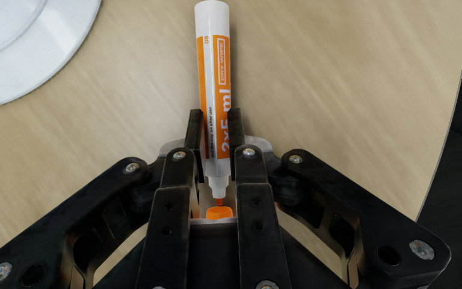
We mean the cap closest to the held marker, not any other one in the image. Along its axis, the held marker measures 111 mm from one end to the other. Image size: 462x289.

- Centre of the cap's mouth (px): [219, 209]
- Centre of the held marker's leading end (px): [219, 205]
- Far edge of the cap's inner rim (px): [219, 206]
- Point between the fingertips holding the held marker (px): [216, 123]
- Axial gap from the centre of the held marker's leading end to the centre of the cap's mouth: 2.8 mm
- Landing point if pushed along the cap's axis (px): [219, 210]
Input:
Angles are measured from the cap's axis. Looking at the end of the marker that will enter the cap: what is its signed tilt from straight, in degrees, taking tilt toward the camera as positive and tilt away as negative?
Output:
-5°
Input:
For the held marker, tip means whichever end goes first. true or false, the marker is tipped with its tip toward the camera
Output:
false
